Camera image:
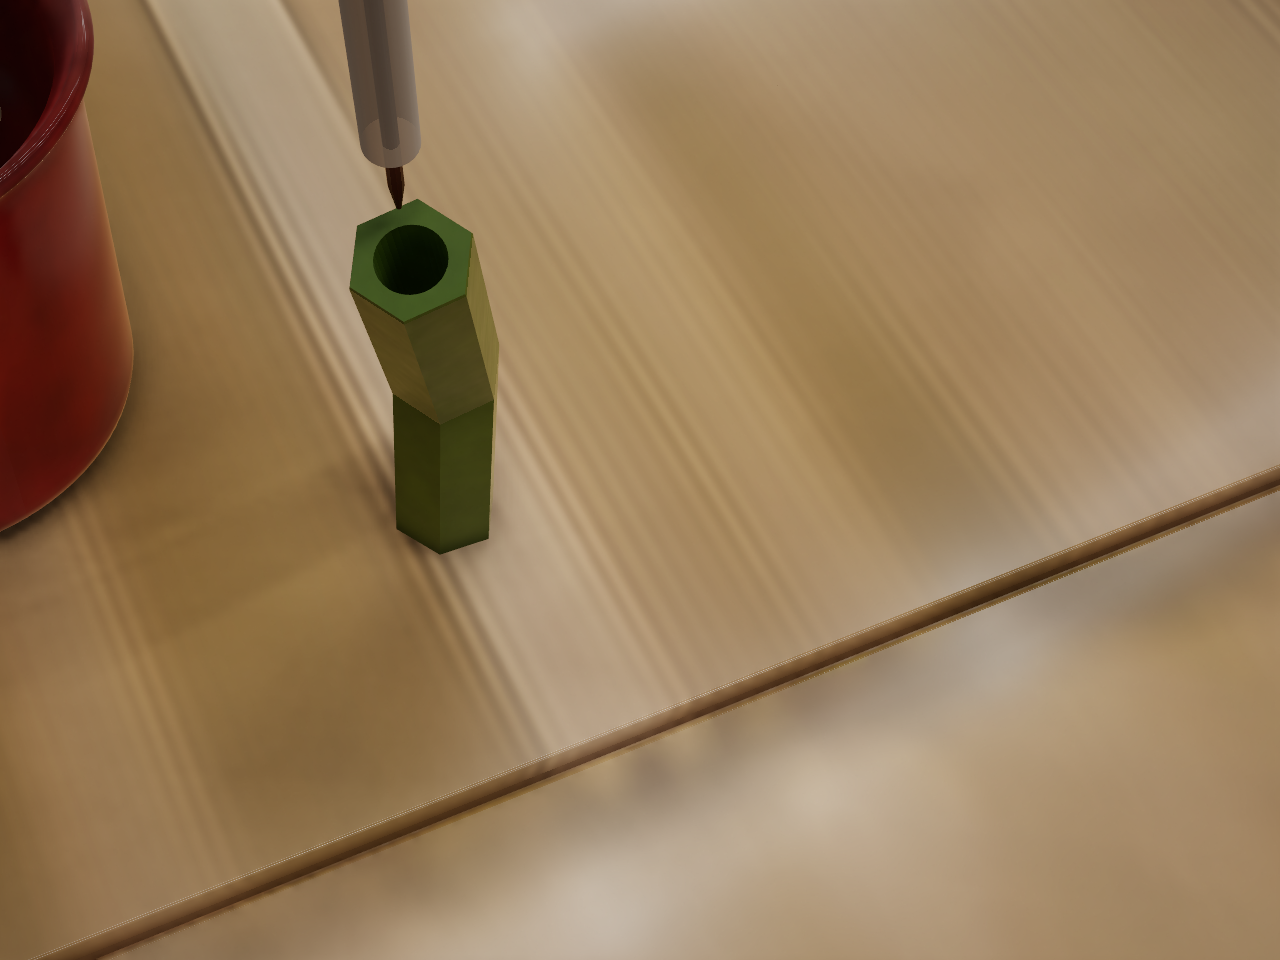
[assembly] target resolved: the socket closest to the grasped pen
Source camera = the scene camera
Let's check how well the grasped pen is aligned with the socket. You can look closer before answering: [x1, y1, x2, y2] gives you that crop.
[220, 70, 500, 350]
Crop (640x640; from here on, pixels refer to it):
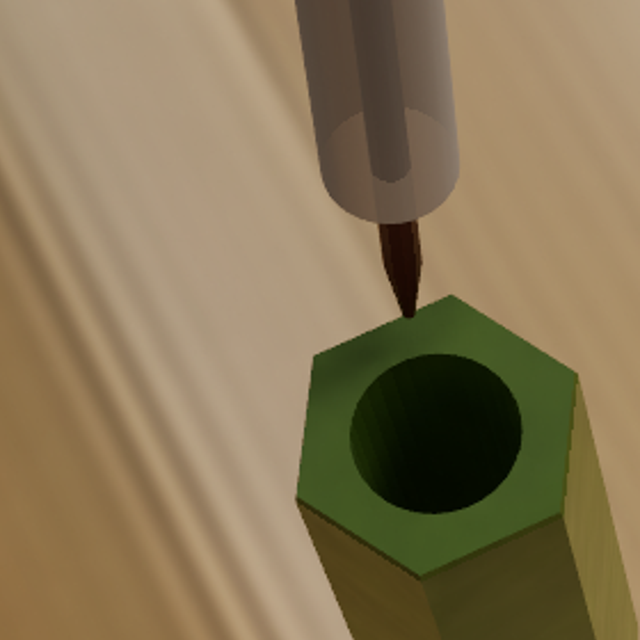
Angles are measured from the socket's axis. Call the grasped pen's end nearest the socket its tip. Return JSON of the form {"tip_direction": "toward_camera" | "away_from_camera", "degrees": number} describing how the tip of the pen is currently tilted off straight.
{"tip_direction": "toward_camera", "degrees": 6}
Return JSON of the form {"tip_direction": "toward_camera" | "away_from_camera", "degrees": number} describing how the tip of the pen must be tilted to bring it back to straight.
{"tip_direction": "away_from_camera", "degrees": 6}
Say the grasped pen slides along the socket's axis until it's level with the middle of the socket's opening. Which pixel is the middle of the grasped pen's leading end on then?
x=414, y=331
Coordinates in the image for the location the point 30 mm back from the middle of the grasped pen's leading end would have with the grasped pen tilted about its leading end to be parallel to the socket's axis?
x=335, y=81
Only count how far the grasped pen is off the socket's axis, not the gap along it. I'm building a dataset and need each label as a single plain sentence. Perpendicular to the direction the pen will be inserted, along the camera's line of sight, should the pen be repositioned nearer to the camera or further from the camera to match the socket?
It should be repositioned nearer to the camera.
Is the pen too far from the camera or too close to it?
Too far from the camera, by 7 mm.
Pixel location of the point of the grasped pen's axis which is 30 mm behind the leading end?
x=372, y=21
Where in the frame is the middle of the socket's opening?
x=436, y=433
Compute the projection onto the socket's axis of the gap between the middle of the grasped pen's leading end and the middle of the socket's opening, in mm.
3 mm
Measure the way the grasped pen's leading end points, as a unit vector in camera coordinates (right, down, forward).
[-0.05, 0.40, 0.91]
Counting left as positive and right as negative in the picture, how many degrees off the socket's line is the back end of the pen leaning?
-6°
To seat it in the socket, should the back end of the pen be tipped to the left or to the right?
left
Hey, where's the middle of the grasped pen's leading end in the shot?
x=408, y=313
